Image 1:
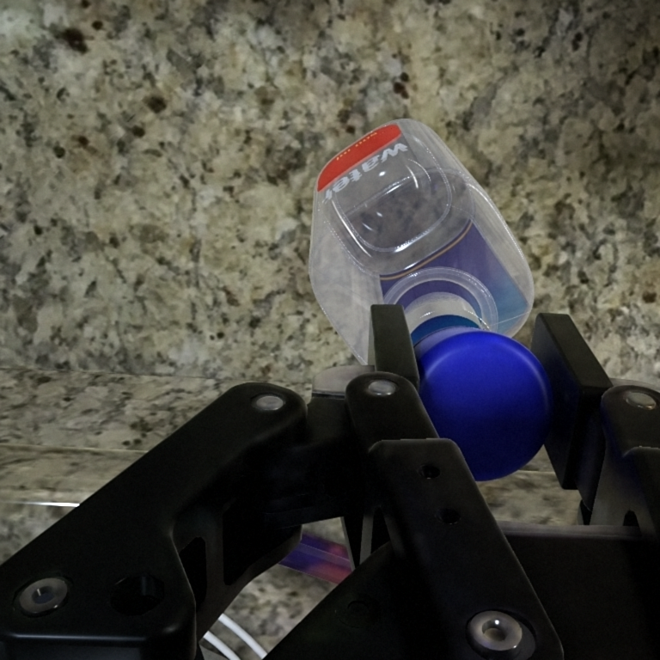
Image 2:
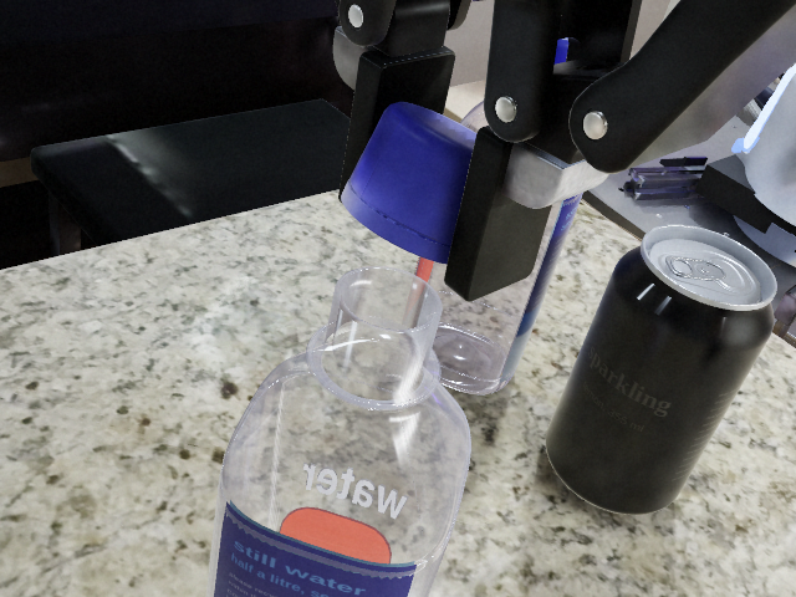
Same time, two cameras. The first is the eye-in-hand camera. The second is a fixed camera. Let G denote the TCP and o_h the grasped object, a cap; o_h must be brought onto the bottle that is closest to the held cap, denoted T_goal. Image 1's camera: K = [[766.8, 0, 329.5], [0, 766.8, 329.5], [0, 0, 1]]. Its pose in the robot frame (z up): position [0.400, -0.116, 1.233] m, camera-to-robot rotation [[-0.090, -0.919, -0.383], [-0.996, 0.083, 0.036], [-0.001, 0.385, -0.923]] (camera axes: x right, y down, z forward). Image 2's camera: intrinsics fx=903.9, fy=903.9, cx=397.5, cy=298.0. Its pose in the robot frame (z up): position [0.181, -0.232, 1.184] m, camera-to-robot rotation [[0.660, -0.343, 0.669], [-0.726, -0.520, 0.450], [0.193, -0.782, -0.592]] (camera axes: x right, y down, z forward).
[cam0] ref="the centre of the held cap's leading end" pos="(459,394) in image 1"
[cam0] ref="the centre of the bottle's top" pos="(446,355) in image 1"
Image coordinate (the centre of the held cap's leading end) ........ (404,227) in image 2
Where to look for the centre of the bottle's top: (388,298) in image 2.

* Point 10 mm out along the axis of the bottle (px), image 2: (397,263)
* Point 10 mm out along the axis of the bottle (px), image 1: (452,373)
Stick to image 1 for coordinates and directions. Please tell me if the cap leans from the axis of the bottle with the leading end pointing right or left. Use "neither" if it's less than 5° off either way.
Left
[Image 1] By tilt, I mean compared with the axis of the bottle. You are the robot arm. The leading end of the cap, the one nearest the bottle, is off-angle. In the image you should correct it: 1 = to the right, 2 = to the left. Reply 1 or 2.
1
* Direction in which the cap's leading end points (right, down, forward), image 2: [-0.45, 0.83, 0.34]
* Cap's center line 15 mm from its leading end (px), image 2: (436,166)
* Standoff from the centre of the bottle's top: 19.8 mm
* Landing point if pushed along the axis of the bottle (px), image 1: (446,357)
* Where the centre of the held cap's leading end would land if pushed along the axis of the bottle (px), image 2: (387,299)
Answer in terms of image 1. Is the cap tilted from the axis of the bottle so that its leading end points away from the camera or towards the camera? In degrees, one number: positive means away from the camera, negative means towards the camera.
+19
